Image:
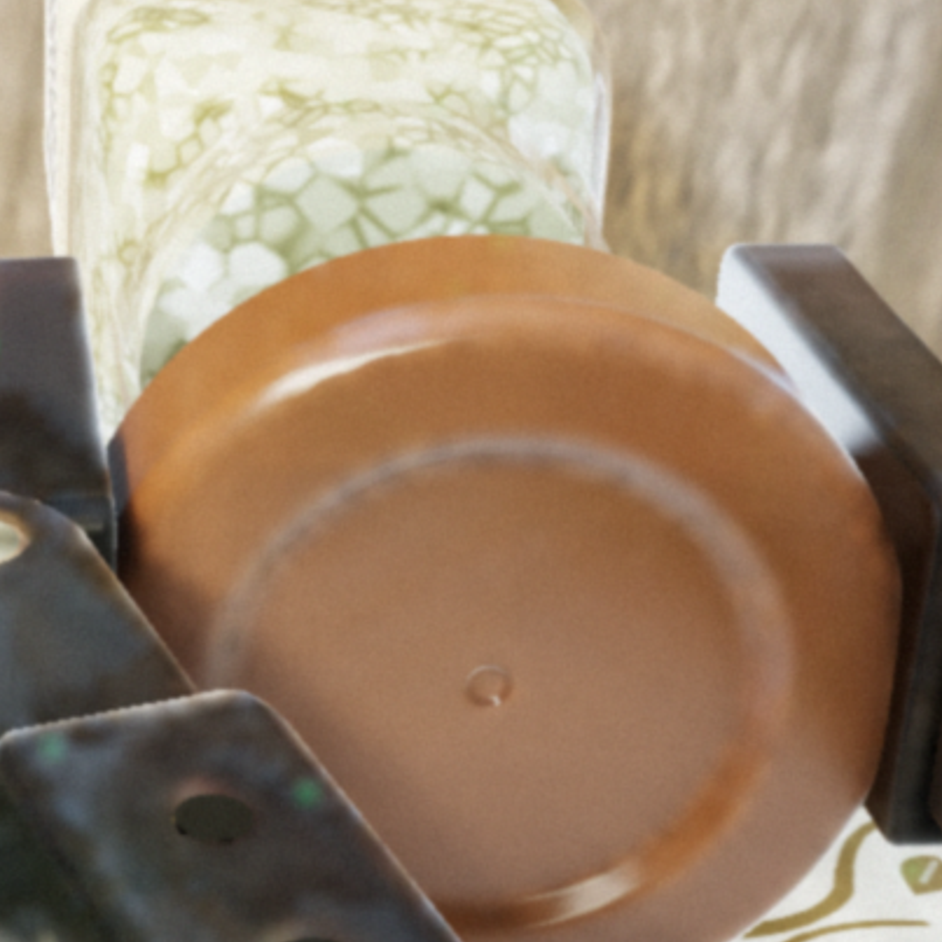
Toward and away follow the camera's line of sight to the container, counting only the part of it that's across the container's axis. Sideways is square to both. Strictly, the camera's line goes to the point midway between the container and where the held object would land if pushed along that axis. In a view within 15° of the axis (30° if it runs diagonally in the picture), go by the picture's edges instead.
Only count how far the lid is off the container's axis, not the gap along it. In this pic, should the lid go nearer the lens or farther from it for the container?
Farther
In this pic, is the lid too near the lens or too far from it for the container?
Too near
